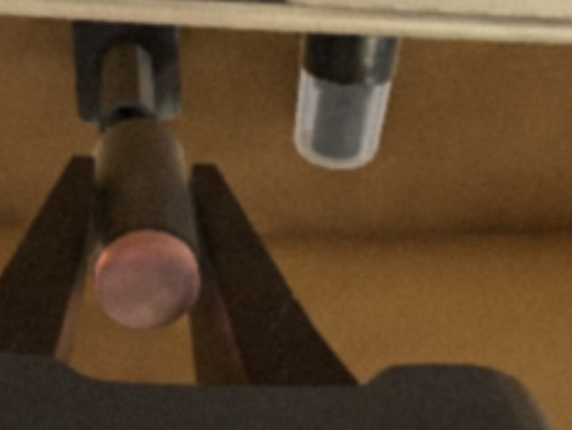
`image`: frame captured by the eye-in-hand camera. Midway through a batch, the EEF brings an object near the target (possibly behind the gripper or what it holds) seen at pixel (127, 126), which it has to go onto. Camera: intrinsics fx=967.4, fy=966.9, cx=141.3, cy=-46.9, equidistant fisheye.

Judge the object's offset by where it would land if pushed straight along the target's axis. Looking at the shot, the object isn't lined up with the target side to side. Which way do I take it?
Left

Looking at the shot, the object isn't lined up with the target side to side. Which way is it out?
Right

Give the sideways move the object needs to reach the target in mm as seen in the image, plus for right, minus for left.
-1.8 mm

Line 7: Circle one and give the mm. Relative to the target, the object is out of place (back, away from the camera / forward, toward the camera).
Forward, toward the camera, 3.7 mm

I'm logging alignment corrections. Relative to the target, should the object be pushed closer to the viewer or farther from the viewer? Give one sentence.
It should be pushed farther from the viewer.
